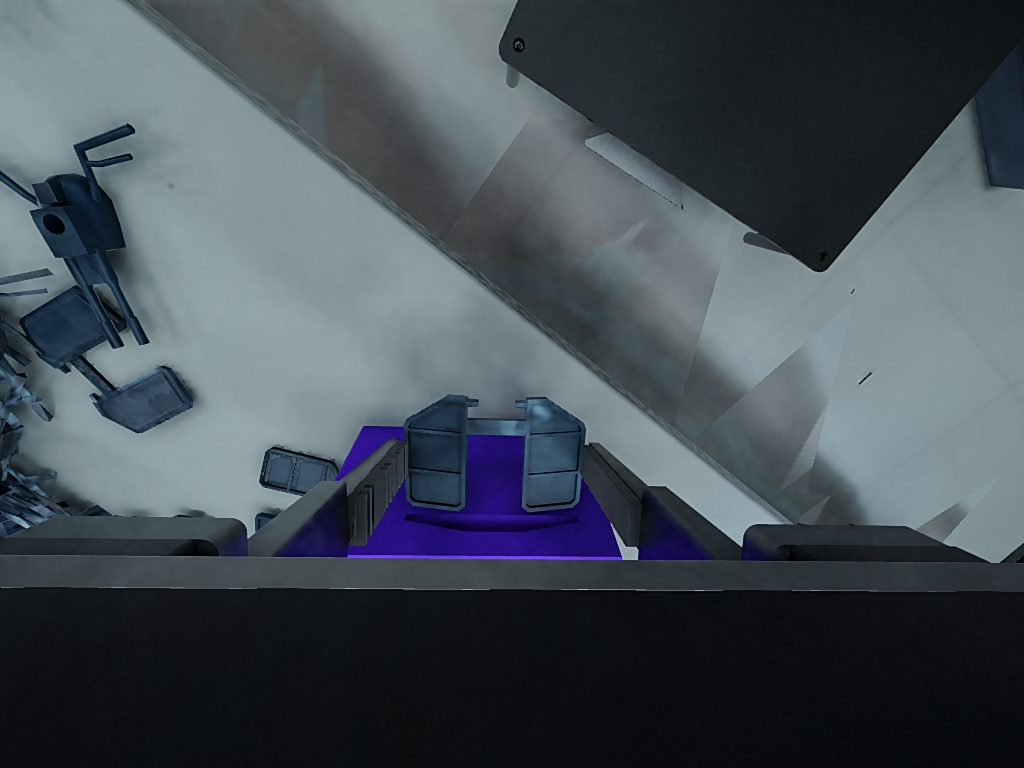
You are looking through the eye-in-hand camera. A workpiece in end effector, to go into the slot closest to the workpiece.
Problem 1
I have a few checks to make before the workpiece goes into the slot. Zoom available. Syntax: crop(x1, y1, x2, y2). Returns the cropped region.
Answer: crop(330, 290, 640, 600)
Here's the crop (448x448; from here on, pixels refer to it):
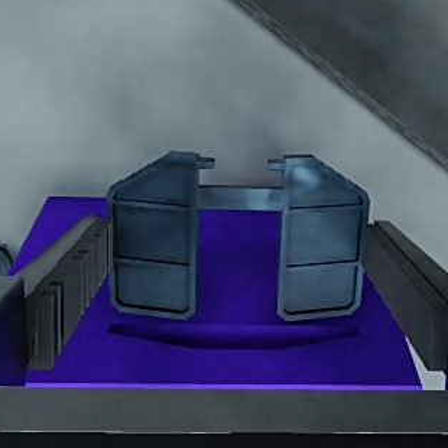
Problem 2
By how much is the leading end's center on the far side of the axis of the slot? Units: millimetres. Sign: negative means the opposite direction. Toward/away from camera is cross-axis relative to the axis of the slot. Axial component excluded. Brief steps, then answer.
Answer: Leading end at (236, 314), slot at (235, 336)
Gap along the axis ≈ 5.3 mm
Pushed straight in, it lands at (235, 329)
Its miss has a component of 7.1 px away from the camera
Scale that way ≈ 2.81 px/mm
Offset = 7.1 / 2.81 = 2.5 mm
Final answer: 2.5
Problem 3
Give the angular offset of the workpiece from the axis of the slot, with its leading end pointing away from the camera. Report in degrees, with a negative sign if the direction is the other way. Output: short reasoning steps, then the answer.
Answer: Leading end at (236, 314)
30 mm back along its center line: (239, 205)
If it were straight, that would be at (239, 216)
The difference has a component of 11.9 px away from the camera
At about 2.29 px/mm, that's 11.9 / 2.29 = 5.2 mm
Its rear end leans asin(5.2 / 30) = 10° that way, so its leading end points toward the camera
Final answer: -10
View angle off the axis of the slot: 46°
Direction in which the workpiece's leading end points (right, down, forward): [-0.04, 0.96, 0.27]
